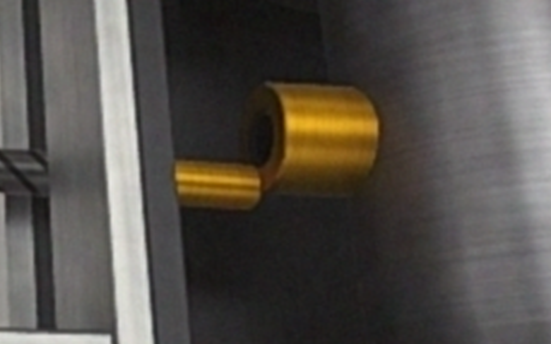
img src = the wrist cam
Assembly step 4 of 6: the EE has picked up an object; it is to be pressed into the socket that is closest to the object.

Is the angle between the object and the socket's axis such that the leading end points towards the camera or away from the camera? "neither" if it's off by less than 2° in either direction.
away

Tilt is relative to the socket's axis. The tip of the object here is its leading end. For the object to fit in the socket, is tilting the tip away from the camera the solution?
No

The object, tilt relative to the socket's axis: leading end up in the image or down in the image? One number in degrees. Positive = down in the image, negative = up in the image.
1

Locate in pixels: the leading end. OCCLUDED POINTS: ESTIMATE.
(252, 187)

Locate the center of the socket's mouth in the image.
(261, 138)

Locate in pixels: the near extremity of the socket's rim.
(272, 138)

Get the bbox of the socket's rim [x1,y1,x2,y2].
[250, 112, 272, 164]

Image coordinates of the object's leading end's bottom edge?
(251, 209)

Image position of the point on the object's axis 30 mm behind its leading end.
(95, 177)

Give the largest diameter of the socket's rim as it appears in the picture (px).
52 px

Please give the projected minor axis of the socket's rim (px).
22 px

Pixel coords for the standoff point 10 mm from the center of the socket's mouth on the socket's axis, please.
(207, 135)

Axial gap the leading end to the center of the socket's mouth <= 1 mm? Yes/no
yes

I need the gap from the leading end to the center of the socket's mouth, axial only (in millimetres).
0.5 mm

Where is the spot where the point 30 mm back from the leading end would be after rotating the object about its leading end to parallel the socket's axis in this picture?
(91, 180)
